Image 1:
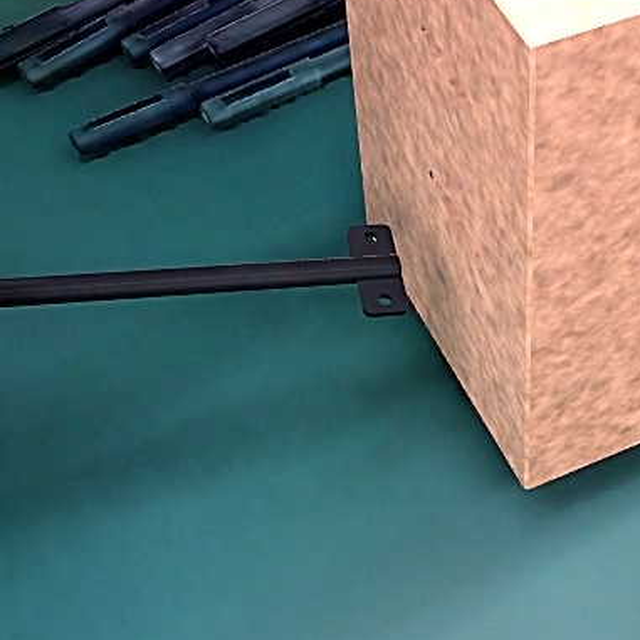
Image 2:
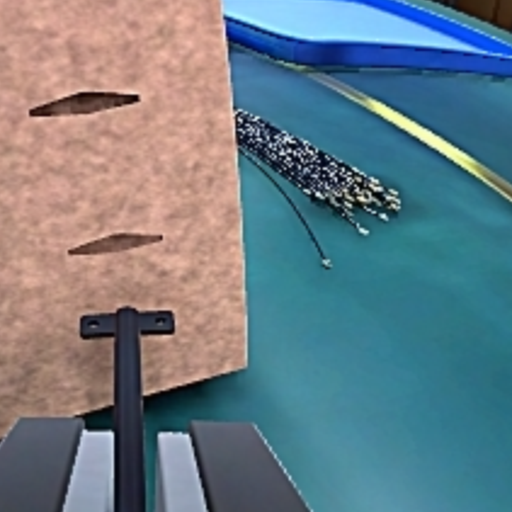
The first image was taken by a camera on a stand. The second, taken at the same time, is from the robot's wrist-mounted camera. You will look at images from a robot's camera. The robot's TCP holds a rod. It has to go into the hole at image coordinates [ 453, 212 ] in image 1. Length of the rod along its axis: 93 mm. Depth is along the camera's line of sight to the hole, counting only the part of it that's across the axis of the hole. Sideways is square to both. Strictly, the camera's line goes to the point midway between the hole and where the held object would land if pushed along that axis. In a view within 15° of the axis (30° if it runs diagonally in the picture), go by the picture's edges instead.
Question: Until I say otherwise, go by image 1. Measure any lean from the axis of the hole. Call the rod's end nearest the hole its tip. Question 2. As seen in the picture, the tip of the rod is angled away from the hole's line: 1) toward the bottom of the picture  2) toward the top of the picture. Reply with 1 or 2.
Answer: 1
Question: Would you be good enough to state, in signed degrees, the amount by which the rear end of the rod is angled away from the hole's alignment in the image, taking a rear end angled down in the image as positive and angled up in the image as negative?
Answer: -15°
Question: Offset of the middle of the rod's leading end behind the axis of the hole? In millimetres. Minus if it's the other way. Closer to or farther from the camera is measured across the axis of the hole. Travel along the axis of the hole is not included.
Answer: 9.3
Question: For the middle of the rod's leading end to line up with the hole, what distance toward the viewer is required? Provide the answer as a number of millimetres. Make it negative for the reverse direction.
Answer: 9.3
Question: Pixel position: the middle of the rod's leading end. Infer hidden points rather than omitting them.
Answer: (399, 267)
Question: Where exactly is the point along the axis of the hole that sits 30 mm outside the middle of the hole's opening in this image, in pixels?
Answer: (276, 273)
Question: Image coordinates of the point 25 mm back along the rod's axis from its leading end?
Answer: (245, 277)
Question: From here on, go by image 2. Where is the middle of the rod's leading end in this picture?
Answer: (126, 313)
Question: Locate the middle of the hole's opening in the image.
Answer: (115, 243)
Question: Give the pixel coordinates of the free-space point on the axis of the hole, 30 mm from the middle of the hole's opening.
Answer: (158, 336)
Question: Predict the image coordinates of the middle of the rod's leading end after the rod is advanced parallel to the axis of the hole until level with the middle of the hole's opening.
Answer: (115, 287)
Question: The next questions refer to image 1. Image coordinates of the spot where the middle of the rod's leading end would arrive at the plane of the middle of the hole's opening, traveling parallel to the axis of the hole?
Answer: (450, 249)
